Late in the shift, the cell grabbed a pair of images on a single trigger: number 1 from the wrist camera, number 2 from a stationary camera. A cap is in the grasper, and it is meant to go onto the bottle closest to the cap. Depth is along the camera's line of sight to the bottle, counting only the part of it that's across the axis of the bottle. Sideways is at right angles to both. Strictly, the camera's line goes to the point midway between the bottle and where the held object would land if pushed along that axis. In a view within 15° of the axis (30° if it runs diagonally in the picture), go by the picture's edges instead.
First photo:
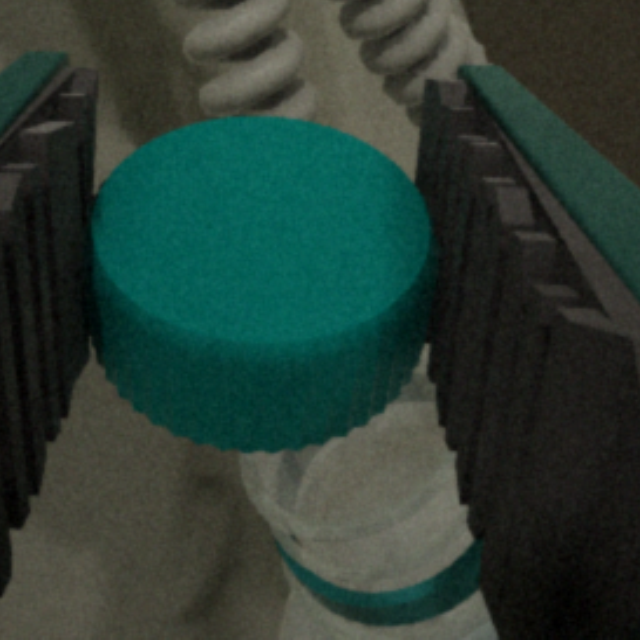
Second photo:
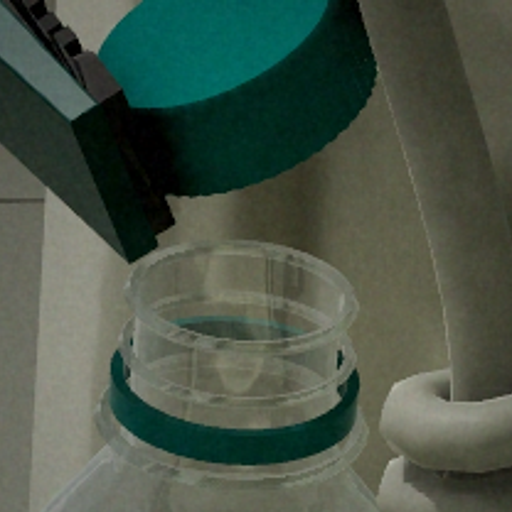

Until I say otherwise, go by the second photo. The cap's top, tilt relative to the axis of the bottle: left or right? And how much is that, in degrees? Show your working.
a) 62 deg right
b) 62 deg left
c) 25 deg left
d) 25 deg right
Leading end at [249, 110]
10 mm back along its center line: [217, 42]
If it were straight, that would be at [256, 32]
The difference has a component of 37.6 px left
At about 8.69 px/mm, that's 37.6 / 8.69 = 4.3 mm
Its top leans asin(4.3 / 10) = 25° that way, so its leading end points right
Answer: c
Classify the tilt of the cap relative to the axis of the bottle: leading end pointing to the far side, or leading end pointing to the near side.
far side
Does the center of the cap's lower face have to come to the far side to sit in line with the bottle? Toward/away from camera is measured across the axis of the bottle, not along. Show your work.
The second photo: leading end at [249, 110], bottle at [242, 289]
The first photo: leading end at [257, 304], bottle at [348, 416]
Let g be the gap along the axis, d the offset away from the second photo's camera, and s the offset to the right in the second photo
s ≈ -0.8 mm
In the second photo it looks 21.0 mm out along the axis: 0.89 g + 0.46 d = 21.0
In the first photo it looks 13.0 mm out along the axis: 0.68 g - 0.47 d + 0.56 s = 13.0
Solving: g = 22.0 mm, d = 3.2 mm
Answer: no
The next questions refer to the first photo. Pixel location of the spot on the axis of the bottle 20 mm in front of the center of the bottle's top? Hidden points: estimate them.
[274, 292]
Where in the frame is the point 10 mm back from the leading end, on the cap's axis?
[260, 227]
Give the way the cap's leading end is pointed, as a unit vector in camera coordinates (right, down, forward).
[-0.03, 0.81, 0.59]
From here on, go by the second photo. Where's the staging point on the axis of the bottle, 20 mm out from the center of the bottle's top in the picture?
[254, 137]
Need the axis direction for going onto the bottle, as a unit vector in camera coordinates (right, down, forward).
[-0.08, 0.88, 0.47]
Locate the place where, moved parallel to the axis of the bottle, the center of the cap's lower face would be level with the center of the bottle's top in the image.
[236, 277]
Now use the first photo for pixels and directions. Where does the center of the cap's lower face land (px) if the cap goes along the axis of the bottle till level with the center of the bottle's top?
[343, 441]
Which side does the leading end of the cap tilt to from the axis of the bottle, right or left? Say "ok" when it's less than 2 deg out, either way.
left
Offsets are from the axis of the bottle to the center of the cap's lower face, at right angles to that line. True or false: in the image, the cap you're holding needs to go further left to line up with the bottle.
False
